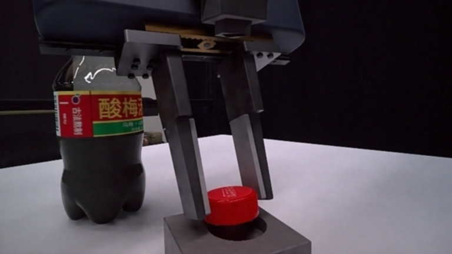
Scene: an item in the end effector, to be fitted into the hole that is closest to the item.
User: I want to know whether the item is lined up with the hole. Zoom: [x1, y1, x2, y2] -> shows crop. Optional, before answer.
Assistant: [180, 114, 320, 254]
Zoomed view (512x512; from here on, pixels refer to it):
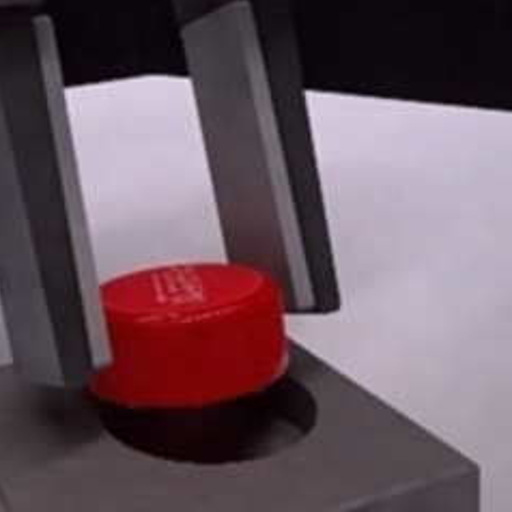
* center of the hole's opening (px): (207,405)
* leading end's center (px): (187,369)
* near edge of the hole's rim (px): (209,464)
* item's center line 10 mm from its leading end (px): (180,302)
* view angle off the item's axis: 70°
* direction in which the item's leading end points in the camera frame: [0.10, 0.99, 0.02]
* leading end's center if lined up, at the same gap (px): (207,379)
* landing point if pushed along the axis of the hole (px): (187,394)

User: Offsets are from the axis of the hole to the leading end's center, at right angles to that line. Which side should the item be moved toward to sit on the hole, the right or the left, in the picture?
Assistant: right

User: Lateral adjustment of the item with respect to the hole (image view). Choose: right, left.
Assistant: Right

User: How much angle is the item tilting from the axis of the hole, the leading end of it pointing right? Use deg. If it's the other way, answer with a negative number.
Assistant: 5

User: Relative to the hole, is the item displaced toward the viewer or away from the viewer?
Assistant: Away from the viewer

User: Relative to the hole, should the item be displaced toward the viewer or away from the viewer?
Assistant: Toward the viewer

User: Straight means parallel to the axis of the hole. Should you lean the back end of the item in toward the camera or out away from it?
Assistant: toward

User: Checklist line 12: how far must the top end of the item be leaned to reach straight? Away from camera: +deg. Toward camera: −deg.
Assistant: -5°
